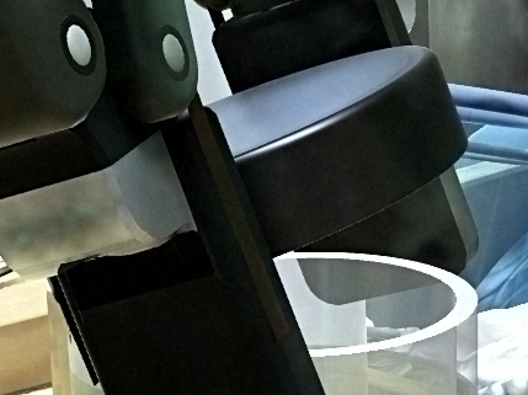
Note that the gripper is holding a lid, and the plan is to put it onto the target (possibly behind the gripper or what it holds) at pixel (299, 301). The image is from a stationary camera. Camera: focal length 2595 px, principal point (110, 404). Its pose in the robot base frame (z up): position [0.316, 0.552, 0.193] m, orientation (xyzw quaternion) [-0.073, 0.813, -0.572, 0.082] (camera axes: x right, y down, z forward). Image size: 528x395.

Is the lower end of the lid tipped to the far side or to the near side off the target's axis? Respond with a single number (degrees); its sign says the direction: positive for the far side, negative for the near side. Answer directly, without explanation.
-4.7
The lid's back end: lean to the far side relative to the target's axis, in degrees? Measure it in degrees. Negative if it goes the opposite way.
4.7
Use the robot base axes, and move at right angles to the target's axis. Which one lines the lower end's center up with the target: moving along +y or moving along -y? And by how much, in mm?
1.0 mm +y
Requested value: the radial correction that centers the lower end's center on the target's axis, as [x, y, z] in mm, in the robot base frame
[-4.4, 1.0, 0.0]
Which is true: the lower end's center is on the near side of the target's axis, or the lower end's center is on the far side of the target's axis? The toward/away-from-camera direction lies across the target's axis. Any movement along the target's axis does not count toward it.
far side
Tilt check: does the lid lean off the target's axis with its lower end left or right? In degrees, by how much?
18.8° right
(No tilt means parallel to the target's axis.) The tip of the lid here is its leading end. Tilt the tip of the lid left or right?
Left
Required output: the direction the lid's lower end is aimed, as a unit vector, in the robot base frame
[-0.33, 0.02, -0.94]
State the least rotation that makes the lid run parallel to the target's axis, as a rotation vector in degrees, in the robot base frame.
[-1, -19, 0]
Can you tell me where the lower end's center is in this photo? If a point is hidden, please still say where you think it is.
(260, 219)
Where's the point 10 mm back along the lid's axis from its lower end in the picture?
(228, 138)
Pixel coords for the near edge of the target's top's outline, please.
(302, 358)
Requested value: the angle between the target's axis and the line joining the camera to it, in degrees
72.8
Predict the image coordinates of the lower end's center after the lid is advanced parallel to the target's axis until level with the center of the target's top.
(262, 298)
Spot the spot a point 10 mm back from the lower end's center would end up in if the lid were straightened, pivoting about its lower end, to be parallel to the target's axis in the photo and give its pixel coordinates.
(257, 133)
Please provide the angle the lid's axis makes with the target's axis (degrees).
19.4
